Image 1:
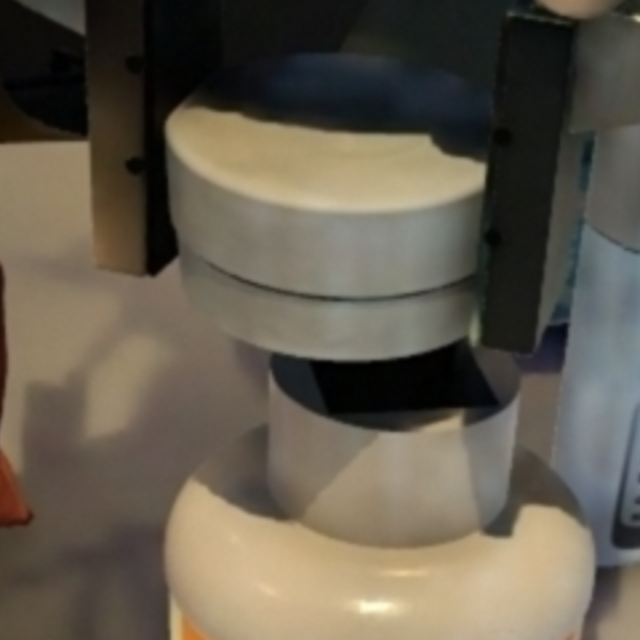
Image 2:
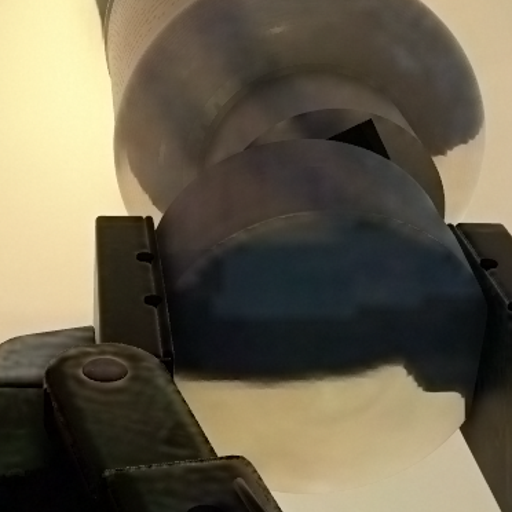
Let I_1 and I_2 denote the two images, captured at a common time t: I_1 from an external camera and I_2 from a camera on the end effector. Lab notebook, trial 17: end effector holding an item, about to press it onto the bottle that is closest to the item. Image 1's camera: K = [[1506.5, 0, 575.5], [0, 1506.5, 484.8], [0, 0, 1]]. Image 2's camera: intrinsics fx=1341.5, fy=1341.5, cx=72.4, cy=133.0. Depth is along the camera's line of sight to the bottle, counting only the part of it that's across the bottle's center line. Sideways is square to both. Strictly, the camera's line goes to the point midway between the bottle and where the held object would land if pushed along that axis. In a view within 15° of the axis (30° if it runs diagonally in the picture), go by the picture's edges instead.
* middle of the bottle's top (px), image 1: (397, 368)
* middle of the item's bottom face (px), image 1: (346, 271)
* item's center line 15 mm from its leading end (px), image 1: (347, 155)
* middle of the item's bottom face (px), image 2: (296, 273)
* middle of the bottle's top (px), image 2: (330, 216)
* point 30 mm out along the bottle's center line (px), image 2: (377, 322)
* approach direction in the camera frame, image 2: [0.00, -0.35, 0.94]
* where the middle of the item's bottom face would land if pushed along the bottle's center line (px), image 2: (281, 231)
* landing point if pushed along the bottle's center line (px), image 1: (341, 366)
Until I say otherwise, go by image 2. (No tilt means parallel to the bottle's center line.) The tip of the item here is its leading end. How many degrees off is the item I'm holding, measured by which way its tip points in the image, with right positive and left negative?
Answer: 3°
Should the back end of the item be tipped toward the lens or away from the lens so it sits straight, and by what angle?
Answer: Toward the lens, 5°
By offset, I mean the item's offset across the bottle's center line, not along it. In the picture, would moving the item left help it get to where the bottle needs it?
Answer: No
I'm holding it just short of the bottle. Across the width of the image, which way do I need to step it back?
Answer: To the right.
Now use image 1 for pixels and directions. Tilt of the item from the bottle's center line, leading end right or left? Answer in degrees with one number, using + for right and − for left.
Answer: 2
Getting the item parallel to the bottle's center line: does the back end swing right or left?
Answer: right
